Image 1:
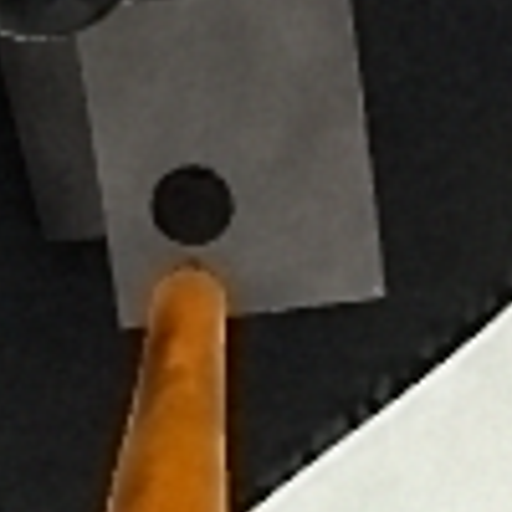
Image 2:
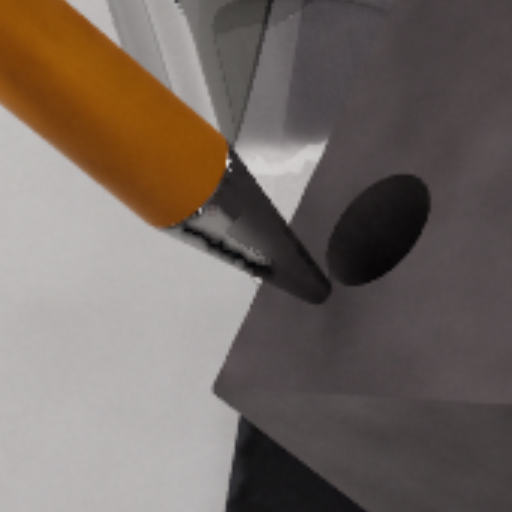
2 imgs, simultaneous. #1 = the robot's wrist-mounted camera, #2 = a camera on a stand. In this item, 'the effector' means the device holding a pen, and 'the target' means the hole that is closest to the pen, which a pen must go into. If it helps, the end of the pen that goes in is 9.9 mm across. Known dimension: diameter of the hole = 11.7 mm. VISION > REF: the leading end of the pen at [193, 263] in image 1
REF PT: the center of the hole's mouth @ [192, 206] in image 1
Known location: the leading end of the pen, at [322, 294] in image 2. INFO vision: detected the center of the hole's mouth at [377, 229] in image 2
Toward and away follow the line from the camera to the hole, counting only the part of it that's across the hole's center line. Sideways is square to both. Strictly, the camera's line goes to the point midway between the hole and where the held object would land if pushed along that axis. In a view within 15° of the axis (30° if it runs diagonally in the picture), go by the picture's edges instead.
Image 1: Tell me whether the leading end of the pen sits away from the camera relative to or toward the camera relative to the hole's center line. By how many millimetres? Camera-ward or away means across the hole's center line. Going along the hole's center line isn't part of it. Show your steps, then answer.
Image 1: leading end at [193, 263], hole at [192, 206]
Image 2: leading end at [322, 294], hole at [377, 229]
Let g be the gap along the axis, d the offset away from image 1's camera, and s the offset to the right in image 1
s ≈ 0.6 mm
In image 1 it looks 8.1 mm out along the axis: 0.27 g + 0.96 d = 8.1
In image 2 it looks -0.1 mm out along the axis: 0.82 g - 0.15 d - 0.55 s = -0.1
Solving: g = 1.7 mm, d = 7.9 mm
=> 7.9 mm away
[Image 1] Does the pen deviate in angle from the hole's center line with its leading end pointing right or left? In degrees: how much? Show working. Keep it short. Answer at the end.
Leading end at [193, 263]
50 mm back along its center line: [182, 387]
If it were straight, that would be at [184, 391]
The difference has a component of 3.0 px left
At about 8.47 px/mm, that's 3.0 / 8.47 = 0.4 mm
Its tail end leans asin(0.4 / 50) = 0° that way
=> 0°
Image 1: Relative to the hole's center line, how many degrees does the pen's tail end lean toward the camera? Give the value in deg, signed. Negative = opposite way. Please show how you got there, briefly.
Leading end at [193, 263]
50 mm back along its center line: [182, 387]
If it were straight, that would be at [184, 391]
The difference has a component of 3.3 px toward the camera
At about 7.97 px/mm, that's 3.3 / 7.97 = 0.4 mm
Its tail end leans asin(0.4 / 50) = 0° that way
=> 0
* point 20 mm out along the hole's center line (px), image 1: [189, 247]
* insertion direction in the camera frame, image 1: [0.22, -0.30, 0.93]
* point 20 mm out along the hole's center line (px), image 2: [229, 103]
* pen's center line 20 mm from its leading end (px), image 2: [170, 168]
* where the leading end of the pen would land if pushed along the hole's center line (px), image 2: [335, 305]
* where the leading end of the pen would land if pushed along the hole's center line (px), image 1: [193, 260]
